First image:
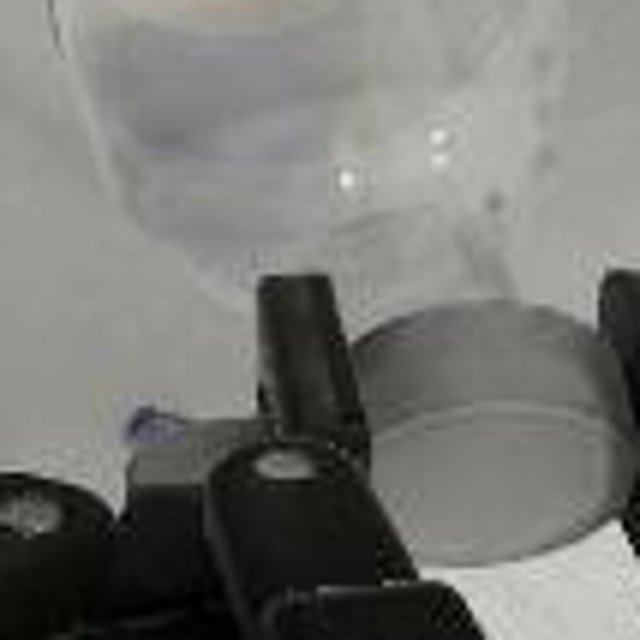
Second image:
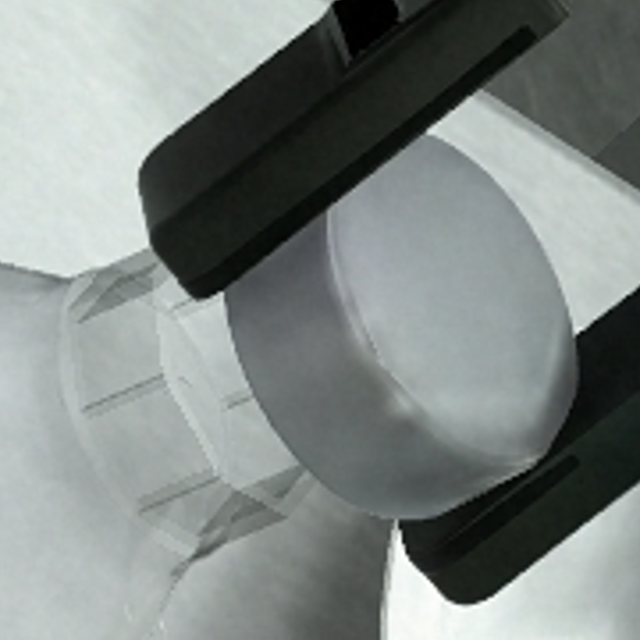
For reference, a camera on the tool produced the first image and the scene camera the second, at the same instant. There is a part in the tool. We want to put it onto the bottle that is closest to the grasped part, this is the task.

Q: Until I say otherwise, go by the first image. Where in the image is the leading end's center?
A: [466, 387]
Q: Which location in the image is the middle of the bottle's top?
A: [412, 355]
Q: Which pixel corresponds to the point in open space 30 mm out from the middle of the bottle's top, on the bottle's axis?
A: [493, 604]
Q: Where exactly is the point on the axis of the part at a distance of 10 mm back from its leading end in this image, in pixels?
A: [480, 476]
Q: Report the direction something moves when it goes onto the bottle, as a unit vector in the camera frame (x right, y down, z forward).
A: [-0.14, -0.67, 0.73]
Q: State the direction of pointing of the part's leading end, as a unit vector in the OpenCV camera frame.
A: [-0.02, -0.76, 0.65]
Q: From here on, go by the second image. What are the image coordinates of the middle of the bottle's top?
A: [239, 372]
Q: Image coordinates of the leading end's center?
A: [346, 352]
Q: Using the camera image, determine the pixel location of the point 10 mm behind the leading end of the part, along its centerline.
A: [438, 303]
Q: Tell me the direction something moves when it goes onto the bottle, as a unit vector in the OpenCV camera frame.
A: [-0.82, 0.37, 0.43]
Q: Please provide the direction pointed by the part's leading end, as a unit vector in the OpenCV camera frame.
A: [-0.72, 0.41, 0.56]
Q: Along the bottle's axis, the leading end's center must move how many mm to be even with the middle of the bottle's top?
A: 7 mm
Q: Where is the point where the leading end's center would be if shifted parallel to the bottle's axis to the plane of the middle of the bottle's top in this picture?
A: [270, 385]
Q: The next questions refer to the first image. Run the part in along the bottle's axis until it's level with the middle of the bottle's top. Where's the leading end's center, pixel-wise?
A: [447, 331]
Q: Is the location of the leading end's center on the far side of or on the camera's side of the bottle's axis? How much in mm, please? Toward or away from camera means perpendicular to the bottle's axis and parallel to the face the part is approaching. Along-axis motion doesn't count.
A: Camera's side, 2 mm
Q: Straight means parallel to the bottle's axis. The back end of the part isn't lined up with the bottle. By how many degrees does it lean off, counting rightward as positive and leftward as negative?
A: -8°
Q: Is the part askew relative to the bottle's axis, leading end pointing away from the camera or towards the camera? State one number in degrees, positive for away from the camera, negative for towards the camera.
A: -4
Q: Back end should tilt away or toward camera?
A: toward
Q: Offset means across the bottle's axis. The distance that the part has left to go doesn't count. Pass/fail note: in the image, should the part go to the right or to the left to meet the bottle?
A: To the left
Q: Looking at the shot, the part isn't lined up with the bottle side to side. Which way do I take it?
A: Left
